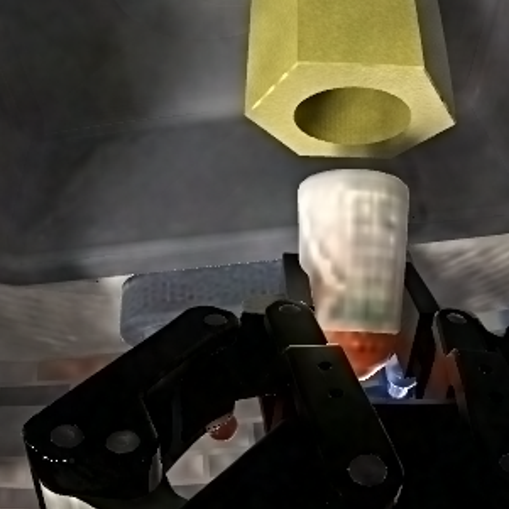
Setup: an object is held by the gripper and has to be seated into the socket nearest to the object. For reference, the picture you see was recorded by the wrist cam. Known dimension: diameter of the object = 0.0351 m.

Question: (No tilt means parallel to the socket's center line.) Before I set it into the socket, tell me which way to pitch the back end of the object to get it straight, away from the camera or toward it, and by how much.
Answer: Toward the camera by 4°
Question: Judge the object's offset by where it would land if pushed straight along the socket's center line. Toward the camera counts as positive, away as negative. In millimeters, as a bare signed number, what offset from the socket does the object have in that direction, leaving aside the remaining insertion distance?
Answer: -11
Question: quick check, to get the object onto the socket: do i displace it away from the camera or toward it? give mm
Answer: toward the camera, 11 mm
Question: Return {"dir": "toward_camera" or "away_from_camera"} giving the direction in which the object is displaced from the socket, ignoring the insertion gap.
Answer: {"dir": "away_from_camera"}
